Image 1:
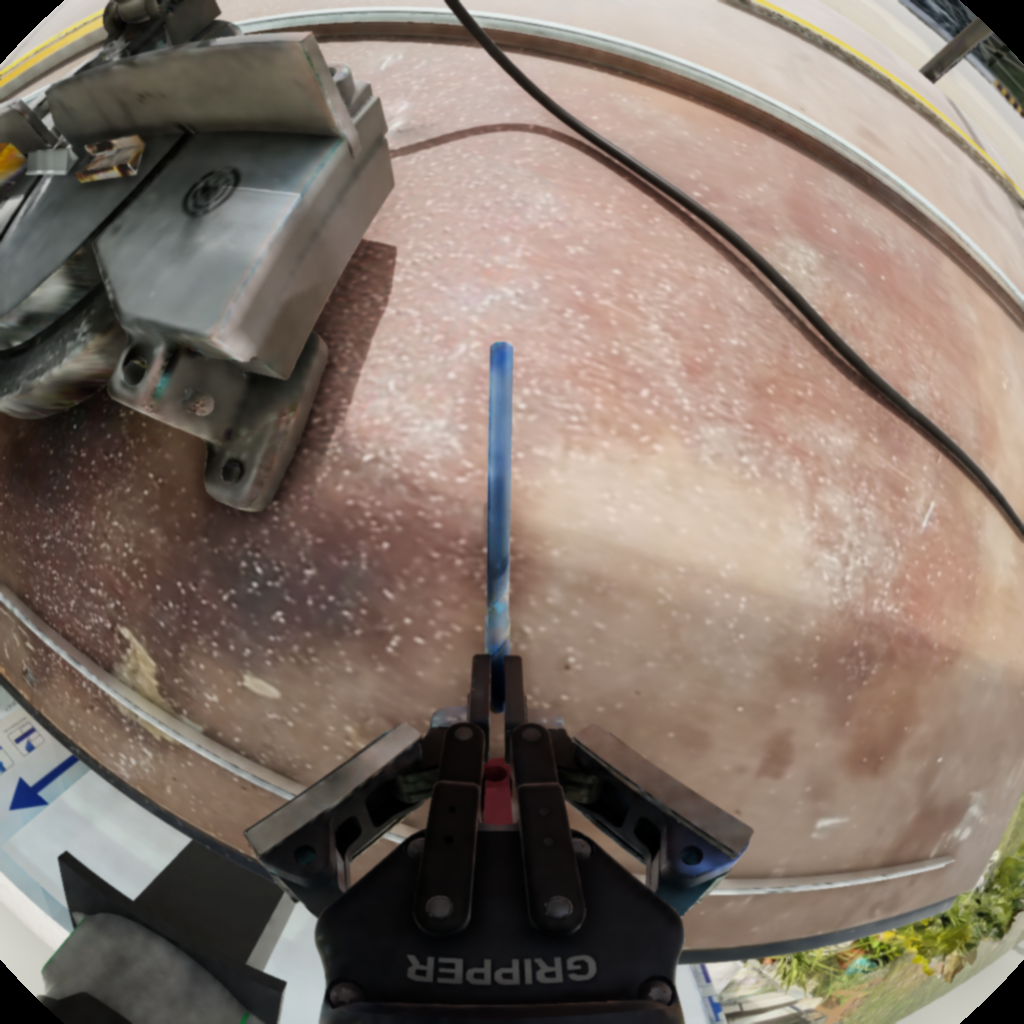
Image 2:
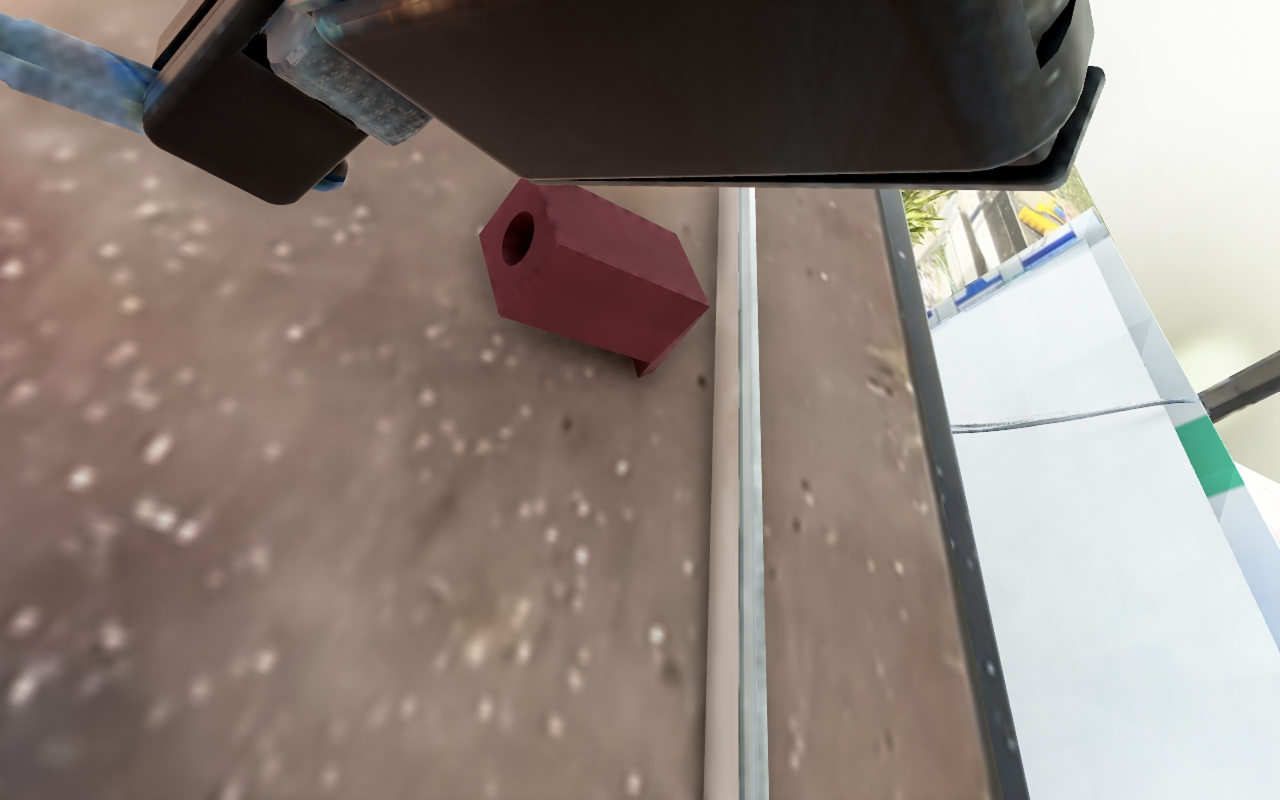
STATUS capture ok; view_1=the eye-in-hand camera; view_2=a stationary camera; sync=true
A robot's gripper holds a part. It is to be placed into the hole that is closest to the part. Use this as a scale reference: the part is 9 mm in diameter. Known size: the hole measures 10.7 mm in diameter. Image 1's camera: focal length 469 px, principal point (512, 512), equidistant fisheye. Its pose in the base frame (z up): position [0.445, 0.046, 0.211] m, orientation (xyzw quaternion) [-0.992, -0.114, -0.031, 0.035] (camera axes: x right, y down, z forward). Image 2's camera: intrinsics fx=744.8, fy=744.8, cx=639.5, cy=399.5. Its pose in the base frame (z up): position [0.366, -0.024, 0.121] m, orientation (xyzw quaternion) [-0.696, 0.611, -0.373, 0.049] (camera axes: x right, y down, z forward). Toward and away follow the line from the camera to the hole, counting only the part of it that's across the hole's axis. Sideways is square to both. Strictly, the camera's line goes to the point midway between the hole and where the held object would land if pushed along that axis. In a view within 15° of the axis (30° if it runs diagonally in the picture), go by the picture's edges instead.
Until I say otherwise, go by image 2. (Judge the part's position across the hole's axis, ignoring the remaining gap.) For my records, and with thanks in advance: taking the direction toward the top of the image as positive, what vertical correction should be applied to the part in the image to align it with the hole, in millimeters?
+1.0 mm
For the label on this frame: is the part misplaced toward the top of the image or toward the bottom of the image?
Bottom
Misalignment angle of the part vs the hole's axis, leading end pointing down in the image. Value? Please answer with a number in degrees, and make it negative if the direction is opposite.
-1
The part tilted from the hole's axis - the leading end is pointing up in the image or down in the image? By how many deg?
1 degree up
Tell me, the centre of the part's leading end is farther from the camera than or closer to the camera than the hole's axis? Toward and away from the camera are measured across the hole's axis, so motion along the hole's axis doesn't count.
farther
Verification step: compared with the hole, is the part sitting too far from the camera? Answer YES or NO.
YES
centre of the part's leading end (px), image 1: (497, 711)
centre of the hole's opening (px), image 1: (494, 773)
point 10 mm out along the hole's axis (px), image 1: (495, 756)
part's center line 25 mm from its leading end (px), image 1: (497, 656)
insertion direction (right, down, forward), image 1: [-0.03, 0.98, 0.18]
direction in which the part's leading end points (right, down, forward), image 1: [-0.02, 0.99, 0.16]
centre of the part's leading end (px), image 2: (342, 174)
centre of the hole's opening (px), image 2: (517, 238)
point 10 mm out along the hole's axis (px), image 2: (471, 219)
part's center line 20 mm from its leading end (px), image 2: (204, 123)
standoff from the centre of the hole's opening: 32.8 mm
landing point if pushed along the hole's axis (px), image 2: (511, 241)
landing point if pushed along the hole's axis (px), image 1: (496, 770)
